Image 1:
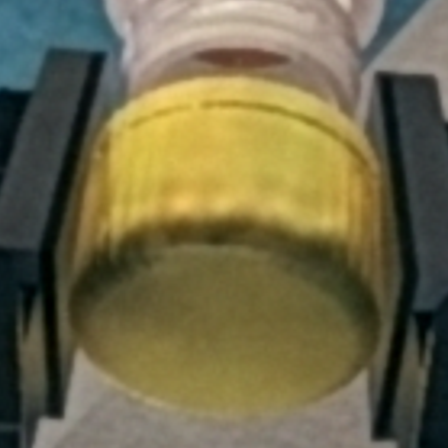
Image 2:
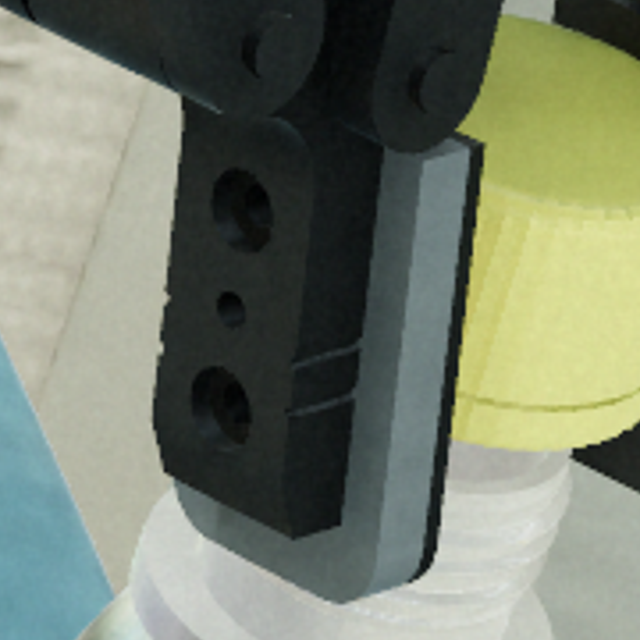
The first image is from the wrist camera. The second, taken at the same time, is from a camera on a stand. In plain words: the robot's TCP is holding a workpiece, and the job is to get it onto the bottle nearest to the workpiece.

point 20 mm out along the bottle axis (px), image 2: [498, 185]
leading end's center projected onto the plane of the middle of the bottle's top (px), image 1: [236, 129]
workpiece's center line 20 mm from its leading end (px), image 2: [530, 122]
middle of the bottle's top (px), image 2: [420, 397]
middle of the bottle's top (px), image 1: [238, 117]

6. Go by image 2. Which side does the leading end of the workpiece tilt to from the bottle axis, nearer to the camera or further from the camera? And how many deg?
nearer, 1°
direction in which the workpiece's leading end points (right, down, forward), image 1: [0.01, -0.67, 0.74]

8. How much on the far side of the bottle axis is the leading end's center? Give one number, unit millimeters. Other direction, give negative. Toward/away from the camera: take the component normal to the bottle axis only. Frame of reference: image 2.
-1

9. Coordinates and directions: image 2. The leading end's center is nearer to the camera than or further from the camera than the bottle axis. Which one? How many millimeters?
nearer, 1 mm

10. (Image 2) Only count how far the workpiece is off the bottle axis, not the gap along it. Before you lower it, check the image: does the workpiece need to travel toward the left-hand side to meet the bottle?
Yes
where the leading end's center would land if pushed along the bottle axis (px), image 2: [435, 412]

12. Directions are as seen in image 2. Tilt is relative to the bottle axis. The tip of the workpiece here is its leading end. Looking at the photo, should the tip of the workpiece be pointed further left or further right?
It should be pointed further left.

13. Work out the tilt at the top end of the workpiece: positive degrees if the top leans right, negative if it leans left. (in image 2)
-2°
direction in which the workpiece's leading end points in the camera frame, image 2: [-0.26, 0.83, 0.49]
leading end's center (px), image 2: [462, 341]
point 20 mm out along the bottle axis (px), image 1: [232, 268]
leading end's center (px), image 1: [234, 177]
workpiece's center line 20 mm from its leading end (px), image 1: [224, 331]
